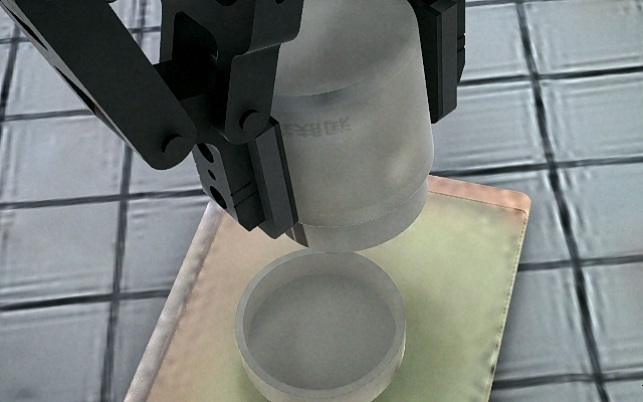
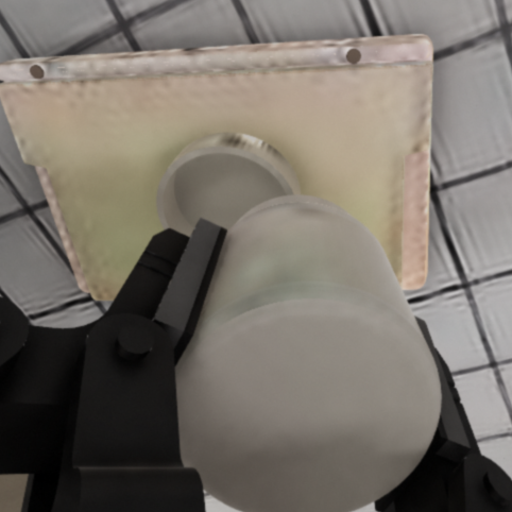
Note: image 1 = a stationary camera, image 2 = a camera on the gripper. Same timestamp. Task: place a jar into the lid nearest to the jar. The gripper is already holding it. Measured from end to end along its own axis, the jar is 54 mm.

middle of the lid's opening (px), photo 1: (319, 318)
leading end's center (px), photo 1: (349, 193)
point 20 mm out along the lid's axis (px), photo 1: (314, 281)
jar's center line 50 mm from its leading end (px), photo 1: (316, 43)
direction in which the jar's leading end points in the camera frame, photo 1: [0.17, 0.70, 0.70]
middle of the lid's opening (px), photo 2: (226, 212)
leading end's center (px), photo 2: (296, 265)
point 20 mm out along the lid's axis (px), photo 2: (211, 247)
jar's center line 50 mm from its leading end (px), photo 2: (305, 403)
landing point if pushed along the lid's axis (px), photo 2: (303, 217)
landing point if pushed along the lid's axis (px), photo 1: (353, 245)
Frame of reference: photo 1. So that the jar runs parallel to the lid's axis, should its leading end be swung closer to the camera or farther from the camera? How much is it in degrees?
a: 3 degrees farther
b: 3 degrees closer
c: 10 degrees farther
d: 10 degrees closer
c
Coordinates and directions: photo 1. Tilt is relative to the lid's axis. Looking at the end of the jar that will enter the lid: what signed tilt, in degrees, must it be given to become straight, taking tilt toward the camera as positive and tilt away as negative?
-10°
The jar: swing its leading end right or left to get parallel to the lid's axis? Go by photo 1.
left
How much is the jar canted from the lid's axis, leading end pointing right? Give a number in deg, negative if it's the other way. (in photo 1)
5
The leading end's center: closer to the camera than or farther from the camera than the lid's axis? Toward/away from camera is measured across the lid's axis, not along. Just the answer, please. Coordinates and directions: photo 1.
farther
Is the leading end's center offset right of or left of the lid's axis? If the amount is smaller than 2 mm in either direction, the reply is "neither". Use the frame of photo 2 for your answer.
right
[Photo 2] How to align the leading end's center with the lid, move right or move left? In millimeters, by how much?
left, 24.6 mm
